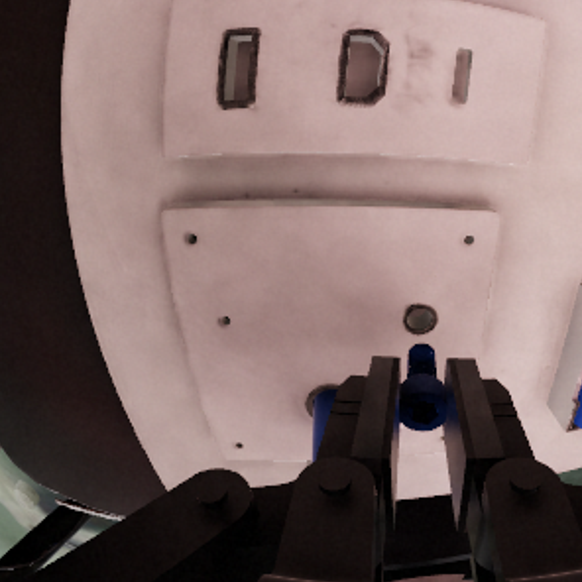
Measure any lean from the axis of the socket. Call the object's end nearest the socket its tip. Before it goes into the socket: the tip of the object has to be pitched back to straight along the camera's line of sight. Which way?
Toward the lens
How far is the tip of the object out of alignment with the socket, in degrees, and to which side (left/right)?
8 degrees, right
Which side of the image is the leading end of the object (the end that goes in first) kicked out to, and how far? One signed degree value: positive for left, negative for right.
-8°
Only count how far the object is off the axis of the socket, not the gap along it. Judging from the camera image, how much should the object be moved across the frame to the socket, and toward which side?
3.0 mm toward the right
